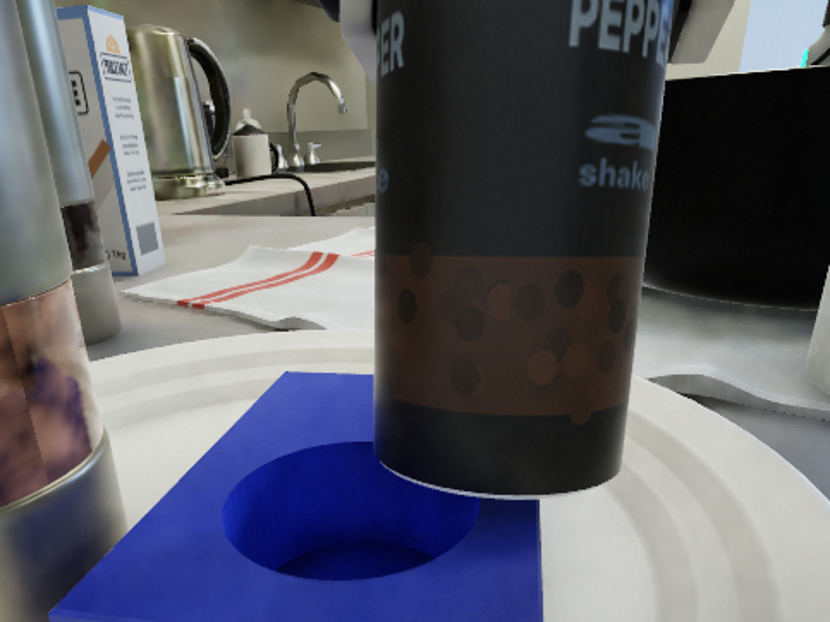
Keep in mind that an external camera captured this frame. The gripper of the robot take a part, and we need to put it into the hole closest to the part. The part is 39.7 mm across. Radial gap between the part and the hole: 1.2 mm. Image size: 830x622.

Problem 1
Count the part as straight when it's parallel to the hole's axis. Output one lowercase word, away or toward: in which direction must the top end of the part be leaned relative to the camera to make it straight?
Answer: toward

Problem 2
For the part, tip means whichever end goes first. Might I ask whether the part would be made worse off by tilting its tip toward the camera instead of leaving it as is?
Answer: Yes

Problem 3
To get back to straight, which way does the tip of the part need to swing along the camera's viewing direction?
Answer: Away from the camera

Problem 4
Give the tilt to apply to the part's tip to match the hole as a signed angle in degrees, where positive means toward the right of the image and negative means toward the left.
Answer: +2°

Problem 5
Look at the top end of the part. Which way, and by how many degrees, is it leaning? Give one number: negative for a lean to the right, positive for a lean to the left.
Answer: -2°

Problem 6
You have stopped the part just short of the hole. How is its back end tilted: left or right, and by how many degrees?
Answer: Right, 2°

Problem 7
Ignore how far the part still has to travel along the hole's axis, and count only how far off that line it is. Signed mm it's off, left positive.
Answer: -23.6 mm

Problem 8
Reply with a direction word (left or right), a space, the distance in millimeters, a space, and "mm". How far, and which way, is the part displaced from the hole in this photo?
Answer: right 23.6 mm

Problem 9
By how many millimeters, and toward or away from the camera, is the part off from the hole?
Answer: 4.5 mm away from the camera.
